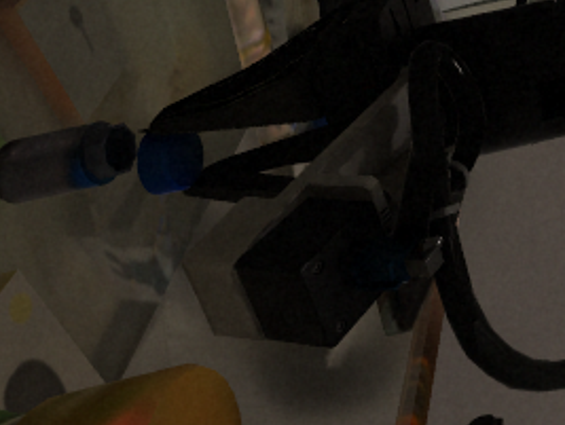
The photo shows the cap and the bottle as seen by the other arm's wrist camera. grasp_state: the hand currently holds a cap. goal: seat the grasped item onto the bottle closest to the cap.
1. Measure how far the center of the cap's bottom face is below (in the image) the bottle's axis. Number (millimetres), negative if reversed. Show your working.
Leading end at (158, 160), bottle at (120, 149)
Gap along the axis ≈ 16.8 mm
Pushed straight on, it lands at (113, 171)
Its miss has a component of 20.1 px down in the image
Scale that way ≈ 2.59 px/mm
Offset = 20.1 / 2.59 = 7.8 mm
=> 7.8
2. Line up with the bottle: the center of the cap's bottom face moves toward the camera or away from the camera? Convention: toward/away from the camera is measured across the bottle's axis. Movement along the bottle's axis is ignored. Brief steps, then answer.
Leading end at (158, 160), bottle at (120, 149)
Gap along the axis ≈ 16.8 mm
Pushed straight on, it lands at (113, 171)
Its miss has a component of 9.4 px toward the camera
Scale that way ≈ 1.79 px/mm
Offset = 9.4 / 1.79 = 5.3 mm
=> Away
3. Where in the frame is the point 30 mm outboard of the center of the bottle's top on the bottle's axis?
(200, 131)
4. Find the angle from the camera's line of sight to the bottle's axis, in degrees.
57 degrees
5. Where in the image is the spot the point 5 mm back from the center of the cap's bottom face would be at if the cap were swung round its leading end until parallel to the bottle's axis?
(172, 157)
